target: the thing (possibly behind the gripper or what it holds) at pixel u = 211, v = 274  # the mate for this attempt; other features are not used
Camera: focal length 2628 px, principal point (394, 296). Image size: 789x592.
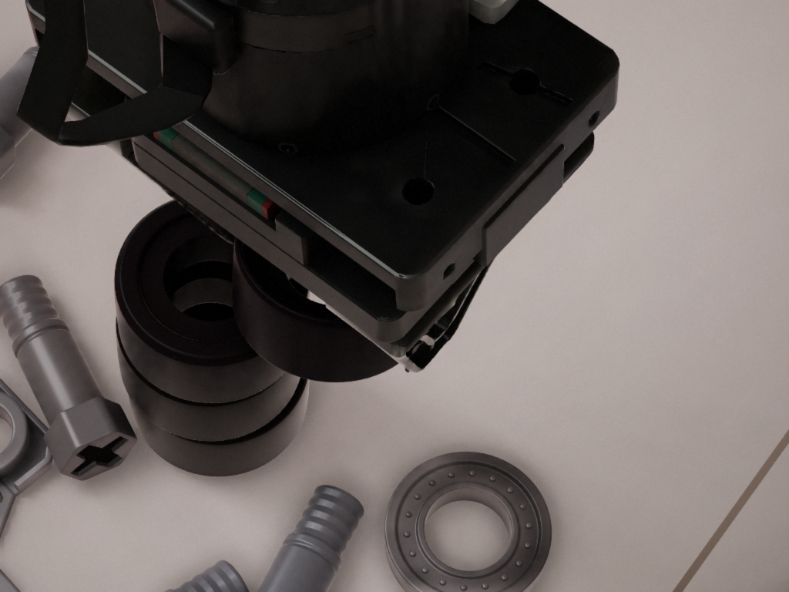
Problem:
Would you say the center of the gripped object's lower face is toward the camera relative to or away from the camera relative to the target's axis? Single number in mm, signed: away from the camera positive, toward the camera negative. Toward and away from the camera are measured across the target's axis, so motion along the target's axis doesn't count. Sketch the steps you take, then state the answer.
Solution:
Leading end at (331, 305), target at (211, 274)
Gap along the axis ≈ 6.6 mm
Pushed straight on, it lands at (330, 318)
Its miss has a component of 42.3 px toward the camera
Scale that way ≈ 3.92 px/mm
Offset = 42.3 / 3.92 = 10.8 mm
Final answer: -10.8

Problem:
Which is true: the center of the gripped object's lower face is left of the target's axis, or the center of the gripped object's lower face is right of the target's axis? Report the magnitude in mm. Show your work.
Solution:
Leading end at (331, 305), target at (211, 274)
Gap along the axis ≈ 6.6 mm
Pushed straight on, it lands at (330, 318)
Its miss has a component of 119.1 px right
Scale that way ≈ 4.38 px/mm
Offset = 119.1 / 4.38 = 27.2 mm
Final answer: Right, 27.2 mm

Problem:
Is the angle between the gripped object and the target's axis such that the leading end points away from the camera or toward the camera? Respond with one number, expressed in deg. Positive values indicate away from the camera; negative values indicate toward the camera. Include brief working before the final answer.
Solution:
Leading end at (331, 305)
10 mm back along its center line: (333, 278)
If it were straight, that would be at (332, 286)
The difference has a component of 7.6 px away from the camera
At about 4.02 px/mm, that's 7.6 / 4.02 = 1.9 mm
Its top leans asin(1.9 / 10) = 11° that way, so its leading end points toward the camera
Final answer: -11

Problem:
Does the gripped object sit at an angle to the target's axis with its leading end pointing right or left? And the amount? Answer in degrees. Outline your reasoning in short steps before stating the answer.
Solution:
Leading end at (331, 305)
10 mm back along its center line: (333, 278)
If it were straight, that would be at (332, 286)
The difference has a component of 1.6 px right
At about 4.49 px/mm, that's 1.6 / 4.49 = 0.4 mm
Its top leans asin(0.4 / 10) = 2° that way, so its leading end points left
Final answer: Left, 2°

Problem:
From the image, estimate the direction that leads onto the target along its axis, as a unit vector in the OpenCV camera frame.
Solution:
[-0.05, 0.44, 0.90]

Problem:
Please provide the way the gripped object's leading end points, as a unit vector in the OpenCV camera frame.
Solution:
[-0.08, 0.60, 0.79]

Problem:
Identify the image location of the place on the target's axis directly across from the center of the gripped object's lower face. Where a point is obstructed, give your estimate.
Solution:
(211, 261)
